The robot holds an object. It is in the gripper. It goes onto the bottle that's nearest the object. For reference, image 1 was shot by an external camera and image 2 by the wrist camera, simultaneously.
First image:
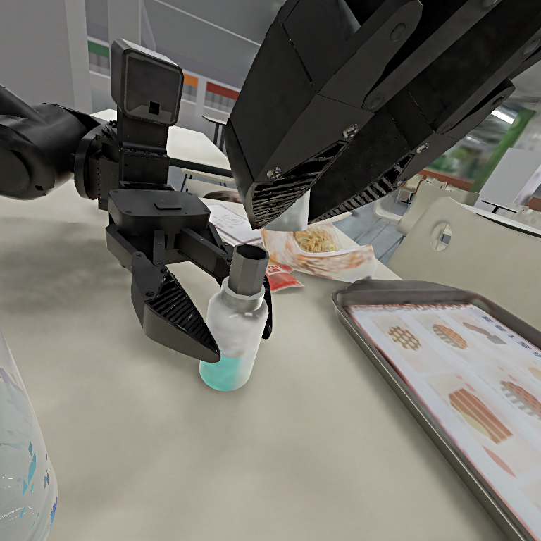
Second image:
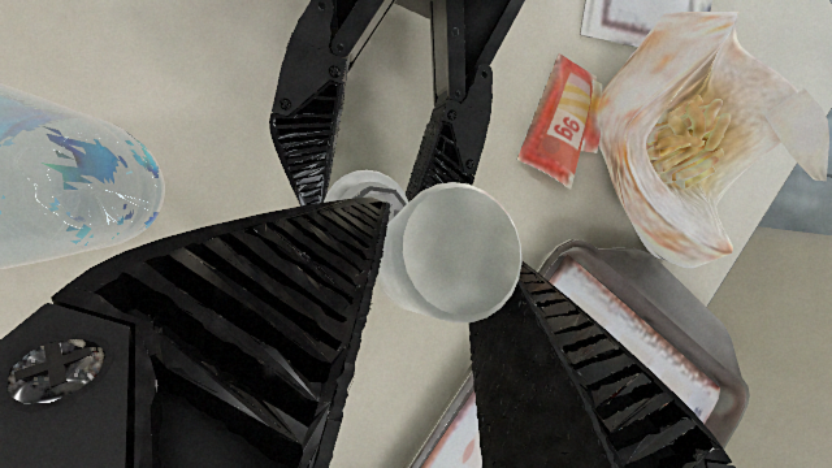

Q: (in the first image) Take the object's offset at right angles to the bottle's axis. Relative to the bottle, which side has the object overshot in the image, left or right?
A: Right

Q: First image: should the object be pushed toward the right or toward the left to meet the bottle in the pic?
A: toward the left

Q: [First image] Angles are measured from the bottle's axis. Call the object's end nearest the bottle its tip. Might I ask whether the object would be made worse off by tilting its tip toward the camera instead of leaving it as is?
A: Yes

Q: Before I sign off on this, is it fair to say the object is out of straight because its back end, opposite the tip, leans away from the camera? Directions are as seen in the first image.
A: Yes

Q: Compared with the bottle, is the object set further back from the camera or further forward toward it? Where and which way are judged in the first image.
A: Further back

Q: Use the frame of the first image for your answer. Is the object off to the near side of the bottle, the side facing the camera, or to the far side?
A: far

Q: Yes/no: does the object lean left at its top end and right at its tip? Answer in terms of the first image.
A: yes
